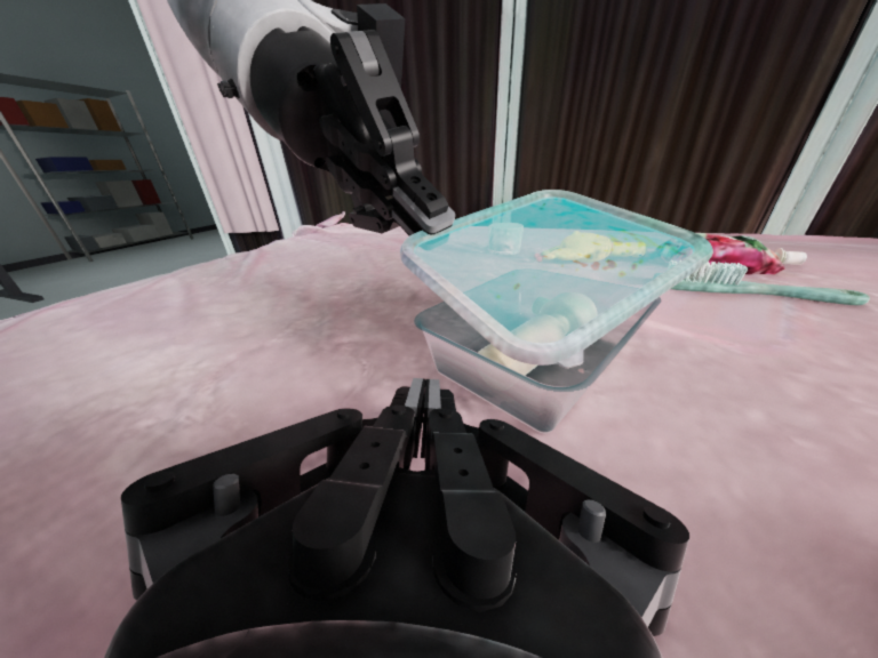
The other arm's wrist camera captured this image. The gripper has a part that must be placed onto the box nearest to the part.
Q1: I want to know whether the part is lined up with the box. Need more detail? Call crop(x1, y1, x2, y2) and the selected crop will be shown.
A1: crop(260, 110, 760, 610)
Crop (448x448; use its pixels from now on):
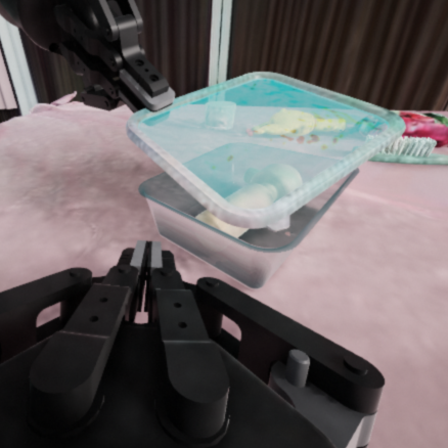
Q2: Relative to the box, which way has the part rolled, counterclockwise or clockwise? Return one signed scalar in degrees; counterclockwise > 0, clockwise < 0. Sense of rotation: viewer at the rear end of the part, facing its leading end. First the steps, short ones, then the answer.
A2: Across its leading end, its midline runs from [197, 96] to [353, 175]
Matched to the box, that would run from [189, 99] to [359, 168]
So it's rolled about 8° clockwise
Final answer: -8
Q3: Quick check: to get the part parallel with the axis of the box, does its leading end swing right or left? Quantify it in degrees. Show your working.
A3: Leading end at [259, 127]
10 mm back along its center line: [263, 113]
If it were straight, that would be at [262, 112]
The difference has a component of 2.0 px right
At about 1.7 px/mm, that's 2.0 / 1.7 = 1.2 mm
Its rear end leans asin(1.2 / 10) = 7° that way, so its leading end points left
Final answer: 7° right
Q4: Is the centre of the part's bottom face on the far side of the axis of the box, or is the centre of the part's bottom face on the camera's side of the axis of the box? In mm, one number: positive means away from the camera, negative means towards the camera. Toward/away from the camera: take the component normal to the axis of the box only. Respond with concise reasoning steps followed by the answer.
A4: Leading end at [259, 127], box at [251, 176]
Gap along the axis ≈ 39.5 mm
Pushed straight on, it lands at [252, 182]
Its miss has a component of 6.2 px towards the camera
Scale that way ≈ 0.57 px/mm
Offset = 6.2 / 0.57 = 10.9 mm
Final answer: -10.9
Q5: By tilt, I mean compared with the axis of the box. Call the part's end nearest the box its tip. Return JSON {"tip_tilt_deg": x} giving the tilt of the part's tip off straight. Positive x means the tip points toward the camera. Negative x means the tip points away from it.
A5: {"tip_tilt_deg": -15}
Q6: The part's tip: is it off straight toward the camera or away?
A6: Away, by 15°.
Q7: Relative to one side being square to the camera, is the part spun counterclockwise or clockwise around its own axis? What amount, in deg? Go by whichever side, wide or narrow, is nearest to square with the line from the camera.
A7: 30° clockwise
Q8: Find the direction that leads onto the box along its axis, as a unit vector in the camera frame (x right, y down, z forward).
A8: [0.04, 0.87, 0.49]
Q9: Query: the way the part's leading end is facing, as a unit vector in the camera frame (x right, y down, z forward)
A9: [0.01, 0.70, 0.71]
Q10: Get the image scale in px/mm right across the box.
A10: 1.4
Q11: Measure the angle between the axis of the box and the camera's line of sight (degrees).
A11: 66
